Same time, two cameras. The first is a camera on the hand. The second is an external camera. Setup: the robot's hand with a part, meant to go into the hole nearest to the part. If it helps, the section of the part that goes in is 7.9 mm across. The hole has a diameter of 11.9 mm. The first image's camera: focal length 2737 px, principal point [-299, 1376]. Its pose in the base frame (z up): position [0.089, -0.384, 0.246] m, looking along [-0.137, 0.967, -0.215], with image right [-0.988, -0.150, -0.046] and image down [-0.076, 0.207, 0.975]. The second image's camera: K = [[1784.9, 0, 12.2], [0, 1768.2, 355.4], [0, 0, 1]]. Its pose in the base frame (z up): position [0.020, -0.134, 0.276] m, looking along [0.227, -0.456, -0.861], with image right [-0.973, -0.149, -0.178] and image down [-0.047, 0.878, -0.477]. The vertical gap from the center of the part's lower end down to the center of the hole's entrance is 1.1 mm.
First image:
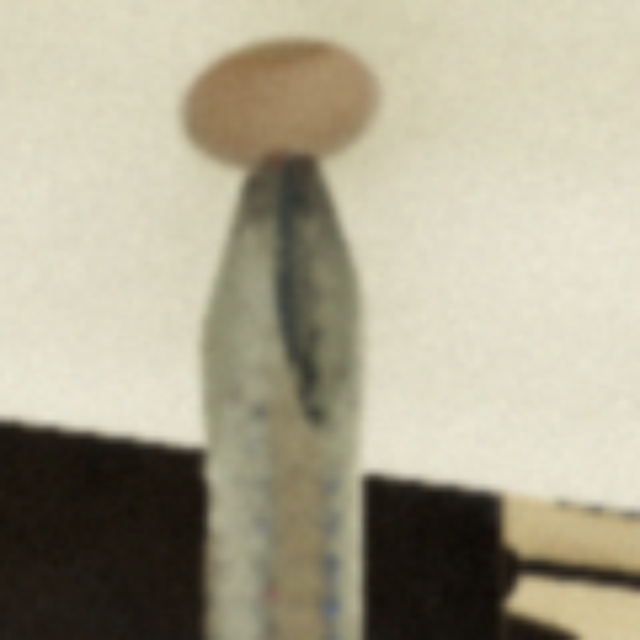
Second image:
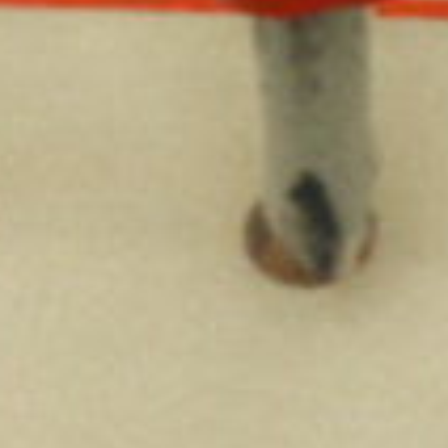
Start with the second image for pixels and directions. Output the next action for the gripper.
Shift the part 1.4 mm left and 4.5 mm farther from the camera. Then guide it straight in.
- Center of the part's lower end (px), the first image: [284, 167]
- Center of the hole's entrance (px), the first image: [279, 108]
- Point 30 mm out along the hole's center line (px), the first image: [279, 517]
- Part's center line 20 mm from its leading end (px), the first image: [284, 429]
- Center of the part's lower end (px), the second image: [325, 263]
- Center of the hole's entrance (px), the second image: [309, 232]
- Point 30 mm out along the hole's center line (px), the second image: [297, 46]
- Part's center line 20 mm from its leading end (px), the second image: [318, 145]
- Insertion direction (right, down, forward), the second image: [0.18, 0.48, 0.86]
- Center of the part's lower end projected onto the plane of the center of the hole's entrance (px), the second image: [325, 269]
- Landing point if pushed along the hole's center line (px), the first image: [284, 153]

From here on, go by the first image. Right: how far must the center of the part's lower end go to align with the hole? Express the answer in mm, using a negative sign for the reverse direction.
-0.3
